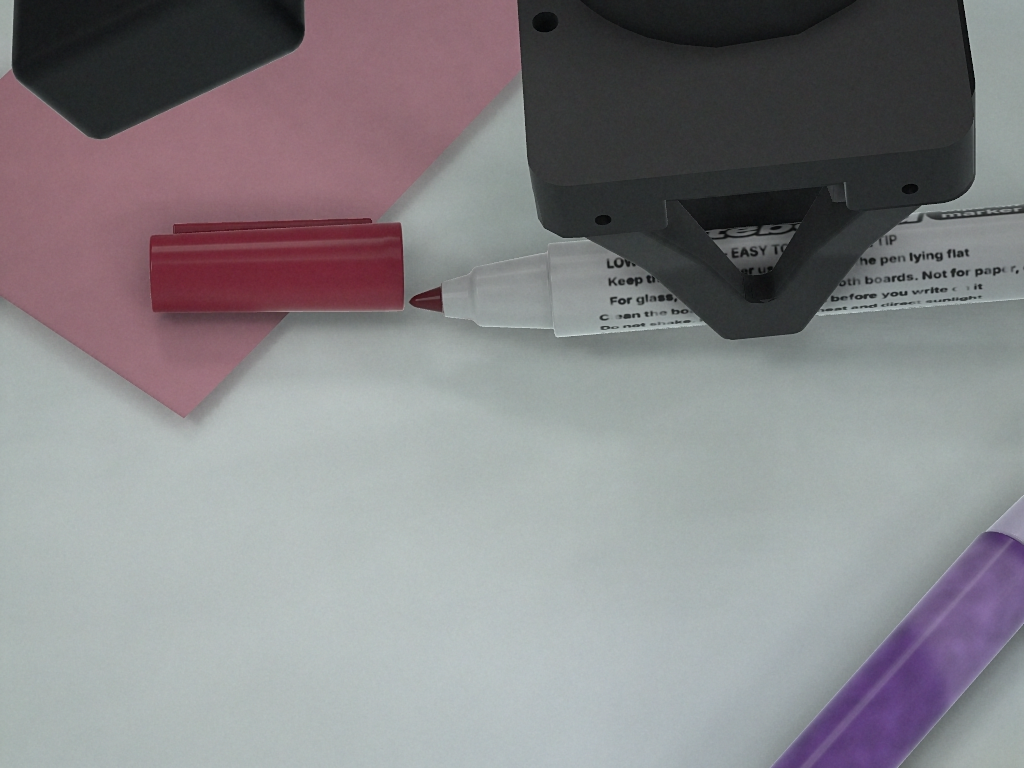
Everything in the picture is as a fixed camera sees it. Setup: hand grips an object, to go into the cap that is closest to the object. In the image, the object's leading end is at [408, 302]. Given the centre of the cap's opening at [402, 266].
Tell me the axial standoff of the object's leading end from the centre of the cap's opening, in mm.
1
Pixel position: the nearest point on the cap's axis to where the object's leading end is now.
[406, 266]
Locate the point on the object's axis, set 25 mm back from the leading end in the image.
[551, 290]
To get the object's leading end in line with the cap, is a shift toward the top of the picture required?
Yes
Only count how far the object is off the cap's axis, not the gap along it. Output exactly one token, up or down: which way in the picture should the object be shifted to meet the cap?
up
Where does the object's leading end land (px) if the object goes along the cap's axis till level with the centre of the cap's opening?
[404, 302]
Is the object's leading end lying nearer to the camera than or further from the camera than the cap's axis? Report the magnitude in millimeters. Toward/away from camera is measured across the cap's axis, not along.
Can't tell exactly from this view: probably between 24 mm nearer and 7 mm further. I'd look again from closer, or from another side.
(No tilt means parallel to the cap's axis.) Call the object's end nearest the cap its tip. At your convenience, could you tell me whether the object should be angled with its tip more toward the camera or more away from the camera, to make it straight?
Toward
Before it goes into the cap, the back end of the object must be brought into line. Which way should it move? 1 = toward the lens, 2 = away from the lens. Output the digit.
2
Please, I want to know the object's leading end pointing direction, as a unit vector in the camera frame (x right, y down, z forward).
[-1.00, 0.08, 0.04]
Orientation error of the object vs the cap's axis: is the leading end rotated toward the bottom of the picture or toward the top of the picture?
Down
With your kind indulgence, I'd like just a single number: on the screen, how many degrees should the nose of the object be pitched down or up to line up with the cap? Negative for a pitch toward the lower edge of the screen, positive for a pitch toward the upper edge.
+3°
